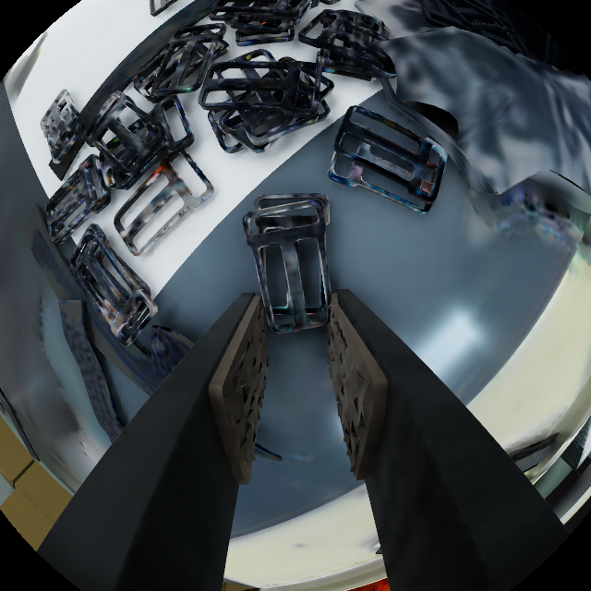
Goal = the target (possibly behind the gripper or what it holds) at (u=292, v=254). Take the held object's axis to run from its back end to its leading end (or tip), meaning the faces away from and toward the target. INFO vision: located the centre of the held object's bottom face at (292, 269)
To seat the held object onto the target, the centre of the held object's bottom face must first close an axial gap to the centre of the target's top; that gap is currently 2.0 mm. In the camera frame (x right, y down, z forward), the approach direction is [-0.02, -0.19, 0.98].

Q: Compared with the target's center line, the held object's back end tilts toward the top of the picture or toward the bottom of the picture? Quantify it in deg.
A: Can't tell exactly from this view: somewhere between 13° up and 16° down. I'd look again from closer, or from another side.
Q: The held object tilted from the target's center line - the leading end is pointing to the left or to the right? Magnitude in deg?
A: Unclear from this view: probably between 15° left and 13° right. I'd look again from closer, or from another side.
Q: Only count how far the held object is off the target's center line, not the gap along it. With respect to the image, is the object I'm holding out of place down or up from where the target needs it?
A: down
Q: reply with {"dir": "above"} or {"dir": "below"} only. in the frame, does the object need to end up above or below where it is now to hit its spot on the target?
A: {"dir": "above"}
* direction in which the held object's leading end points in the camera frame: [-0.01, -0.28, 0.96]
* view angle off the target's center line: 2°
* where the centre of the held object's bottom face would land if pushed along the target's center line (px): (292, 268)
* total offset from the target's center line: 4 mm
